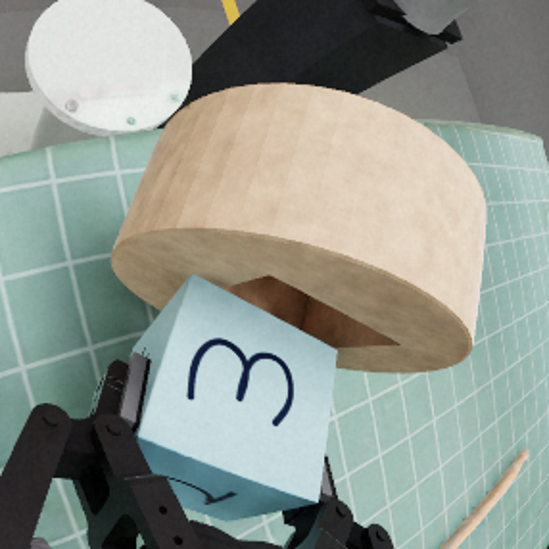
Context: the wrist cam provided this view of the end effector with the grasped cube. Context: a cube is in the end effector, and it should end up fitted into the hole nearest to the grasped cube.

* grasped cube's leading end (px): x=227, y=347
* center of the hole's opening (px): x=286, y=320
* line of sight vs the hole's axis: 74°
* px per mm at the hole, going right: 2.4
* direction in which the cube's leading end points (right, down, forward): [0.18, -0.82, 0.55]
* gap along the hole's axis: 15.4 mm
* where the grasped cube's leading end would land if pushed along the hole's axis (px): x=237, y=315
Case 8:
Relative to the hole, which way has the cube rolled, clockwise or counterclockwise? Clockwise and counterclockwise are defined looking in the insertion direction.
counterclockwise
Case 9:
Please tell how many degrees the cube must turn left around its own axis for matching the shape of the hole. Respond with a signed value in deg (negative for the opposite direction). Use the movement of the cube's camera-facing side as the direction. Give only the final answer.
-8
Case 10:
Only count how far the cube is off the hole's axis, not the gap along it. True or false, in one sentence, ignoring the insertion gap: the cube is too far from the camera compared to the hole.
True, it is too far from the camera.
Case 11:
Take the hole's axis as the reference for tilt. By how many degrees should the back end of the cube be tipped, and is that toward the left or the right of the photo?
2°, toward the left.
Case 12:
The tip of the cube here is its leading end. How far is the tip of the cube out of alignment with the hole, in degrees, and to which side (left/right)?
2 degrees, left
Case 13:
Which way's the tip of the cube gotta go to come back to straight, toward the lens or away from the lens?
Toward
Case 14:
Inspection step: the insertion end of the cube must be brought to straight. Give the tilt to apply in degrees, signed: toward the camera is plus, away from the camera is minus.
21°
